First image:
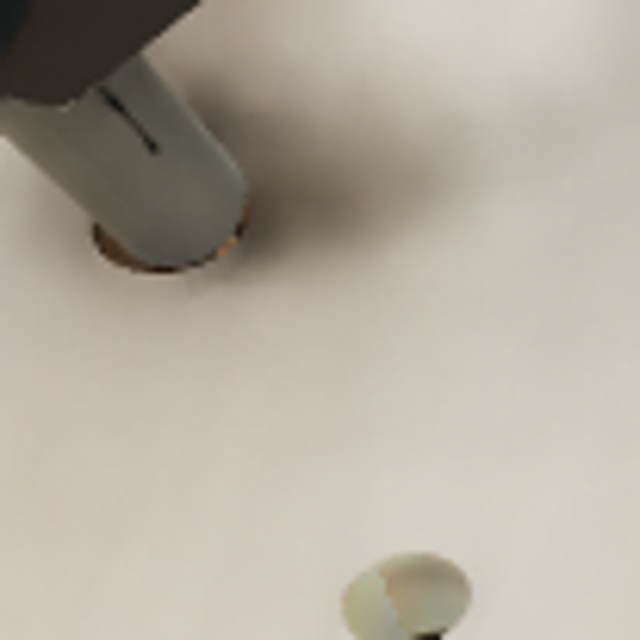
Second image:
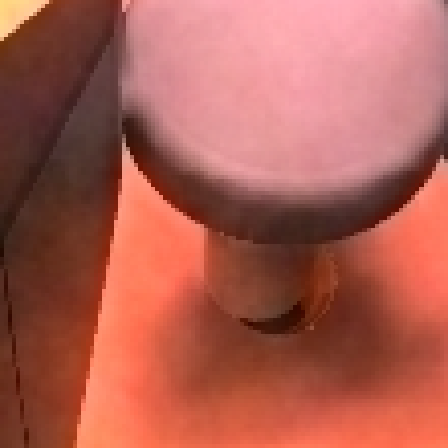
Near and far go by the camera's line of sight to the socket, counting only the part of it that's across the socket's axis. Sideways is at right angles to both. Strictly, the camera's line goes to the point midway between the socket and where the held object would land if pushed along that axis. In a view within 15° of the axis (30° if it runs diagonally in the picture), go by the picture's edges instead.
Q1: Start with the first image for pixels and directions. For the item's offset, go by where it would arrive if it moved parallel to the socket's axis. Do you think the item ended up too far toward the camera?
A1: Yes
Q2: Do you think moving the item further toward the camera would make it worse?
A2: Yes
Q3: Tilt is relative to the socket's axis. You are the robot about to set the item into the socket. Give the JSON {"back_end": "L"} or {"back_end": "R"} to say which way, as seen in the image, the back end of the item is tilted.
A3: {"back_end": "L"}
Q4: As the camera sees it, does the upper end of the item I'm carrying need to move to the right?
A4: Yes
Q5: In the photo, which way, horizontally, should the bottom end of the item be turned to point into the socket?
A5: Left
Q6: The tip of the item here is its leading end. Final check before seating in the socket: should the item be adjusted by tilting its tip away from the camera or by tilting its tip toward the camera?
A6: It should be adjusted by tilting its tip 14° toward the camera.
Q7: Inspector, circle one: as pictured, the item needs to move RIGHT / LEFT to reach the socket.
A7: Left
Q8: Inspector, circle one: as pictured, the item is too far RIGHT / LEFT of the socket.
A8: Right
